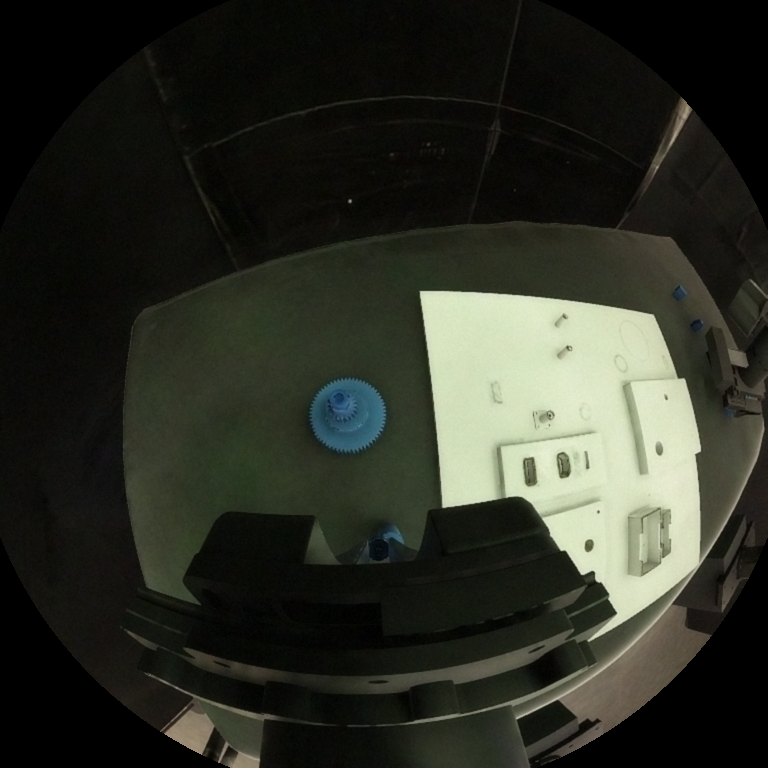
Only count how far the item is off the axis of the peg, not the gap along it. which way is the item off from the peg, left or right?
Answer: left

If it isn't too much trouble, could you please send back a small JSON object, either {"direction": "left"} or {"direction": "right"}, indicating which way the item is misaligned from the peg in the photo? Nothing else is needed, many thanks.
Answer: {"direction": "left"}

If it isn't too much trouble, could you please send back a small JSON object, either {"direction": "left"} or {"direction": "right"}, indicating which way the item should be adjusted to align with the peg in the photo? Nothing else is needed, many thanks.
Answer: {"direction": "right"}

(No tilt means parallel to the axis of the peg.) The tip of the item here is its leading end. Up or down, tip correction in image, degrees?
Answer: Up 2.8°
